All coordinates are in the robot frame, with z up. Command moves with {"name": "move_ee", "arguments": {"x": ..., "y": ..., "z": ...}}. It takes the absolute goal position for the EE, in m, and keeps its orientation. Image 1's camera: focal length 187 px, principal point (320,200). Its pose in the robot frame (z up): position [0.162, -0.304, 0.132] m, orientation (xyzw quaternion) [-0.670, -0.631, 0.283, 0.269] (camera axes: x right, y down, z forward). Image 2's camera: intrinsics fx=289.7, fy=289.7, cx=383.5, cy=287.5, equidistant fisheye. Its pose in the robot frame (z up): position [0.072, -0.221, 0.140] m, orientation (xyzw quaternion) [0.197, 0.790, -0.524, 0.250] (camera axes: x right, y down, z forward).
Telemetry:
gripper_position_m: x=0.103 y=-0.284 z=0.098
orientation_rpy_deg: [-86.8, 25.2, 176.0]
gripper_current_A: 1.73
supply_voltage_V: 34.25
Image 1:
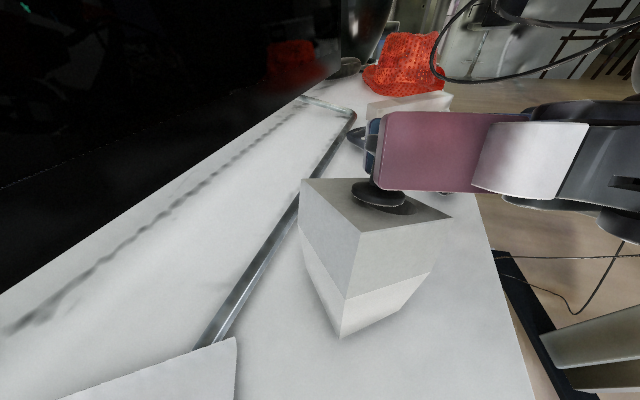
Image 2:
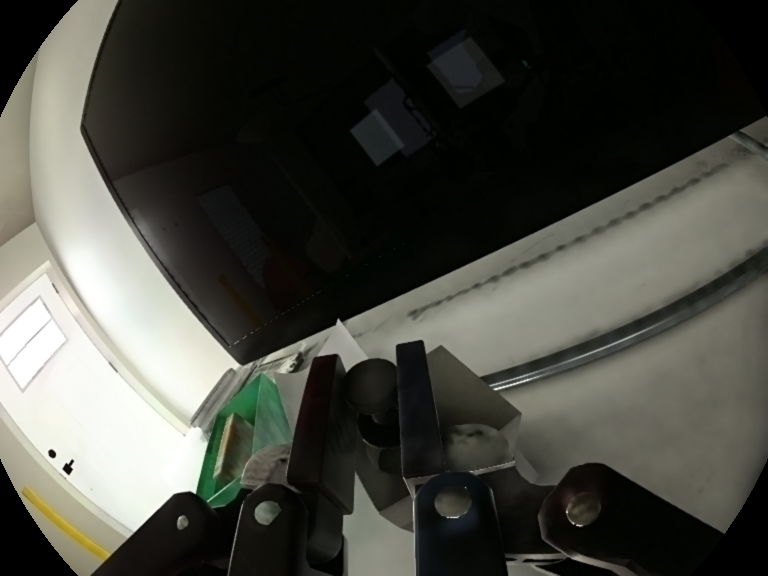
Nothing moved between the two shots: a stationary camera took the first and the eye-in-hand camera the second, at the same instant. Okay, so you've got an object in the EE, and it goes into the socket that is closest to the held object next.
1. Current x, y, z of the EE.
x=0.103 y=-0.284 z=0.098

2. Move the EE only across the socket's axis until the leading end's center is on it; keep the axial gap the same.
{"name": "move_ee", "arguments": {"x": 0.102, "y": -0.278, "z": 0.096}}
